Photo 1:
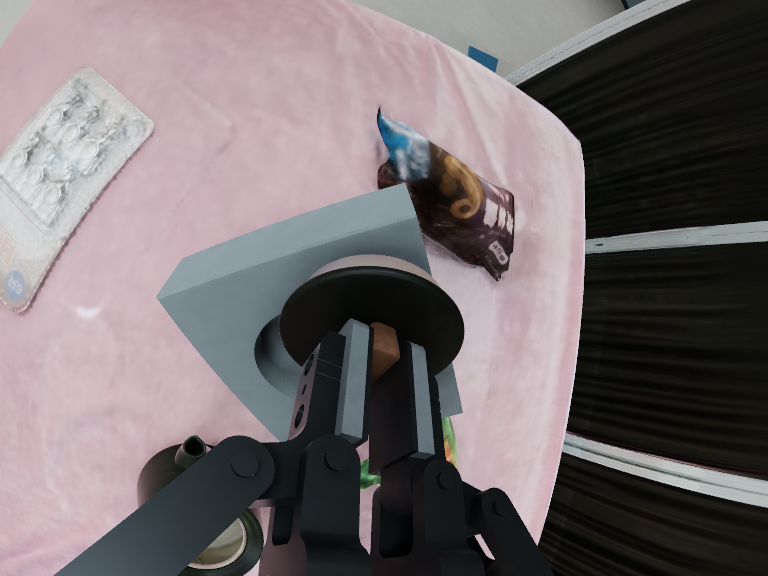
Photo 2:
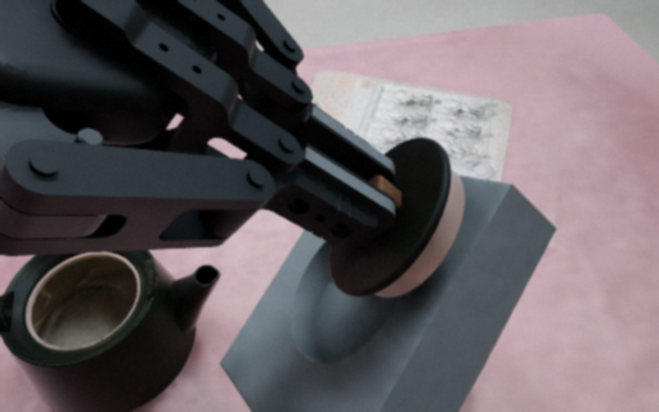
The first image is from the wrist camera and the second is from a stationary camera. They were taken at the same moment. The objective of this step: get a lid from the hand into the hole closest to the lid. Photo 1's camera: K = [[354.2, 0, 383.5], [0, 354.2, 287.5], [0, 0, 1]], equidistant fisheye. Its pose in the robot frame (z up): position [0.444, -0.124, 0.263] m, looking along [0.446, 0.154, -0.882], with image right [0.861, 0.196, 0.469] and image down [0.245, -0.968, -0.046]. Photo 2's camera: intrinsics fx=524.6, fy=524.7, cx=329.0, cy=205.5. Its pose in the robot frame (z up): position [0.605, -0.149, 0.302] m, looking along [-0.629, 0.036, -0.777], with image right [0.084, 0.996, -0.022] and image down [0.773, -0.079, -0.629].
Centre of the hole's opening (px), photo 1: (329, 363)
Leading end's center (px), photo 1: (372, 312)
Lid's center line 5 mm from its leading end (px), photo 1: (371, 322)
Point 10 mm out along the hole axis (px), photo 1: (328, 381)
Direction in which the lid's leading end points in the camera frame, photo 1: [0.02, -0.68, 0.74]
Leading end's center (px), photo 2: (410, 230)
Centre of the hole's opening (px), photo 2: (345, 282)
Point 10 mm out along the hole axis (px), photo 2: (328, 271)
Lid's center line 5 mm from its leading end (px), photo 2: (400, 224)
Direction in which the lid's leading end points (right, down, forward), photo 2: [0.80, 0.46, 0.39]
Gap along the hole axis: 7.0 mm
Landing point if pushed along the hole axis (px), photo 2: (423, 240)
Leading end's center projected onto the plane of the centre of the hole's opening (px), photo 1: (371, 299)

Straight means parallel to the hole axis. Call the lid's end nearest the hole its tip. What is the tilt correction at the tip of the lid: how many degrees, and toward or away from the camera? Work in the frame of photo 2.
5.7° away from the camera

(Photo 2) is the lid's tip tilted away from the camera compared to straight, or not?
no

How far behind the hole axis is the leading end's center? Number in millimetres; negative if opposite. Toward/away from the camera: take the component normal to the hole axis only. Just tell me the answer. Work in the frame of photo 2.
-24.2

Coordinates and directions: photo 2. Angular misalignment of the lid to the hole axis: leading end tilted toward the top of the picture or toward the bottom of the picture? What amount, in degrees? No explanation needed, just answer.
Up, 5.5°

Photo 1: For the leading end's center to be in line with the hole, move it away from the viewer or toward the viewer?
Away

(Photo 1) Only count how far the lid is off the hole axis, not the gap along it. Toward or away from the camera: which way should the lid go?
Away from the camera

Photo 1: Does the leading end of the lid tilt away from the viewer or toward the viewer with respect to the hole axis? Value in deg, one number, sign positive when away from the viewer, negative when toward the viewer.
-6.7
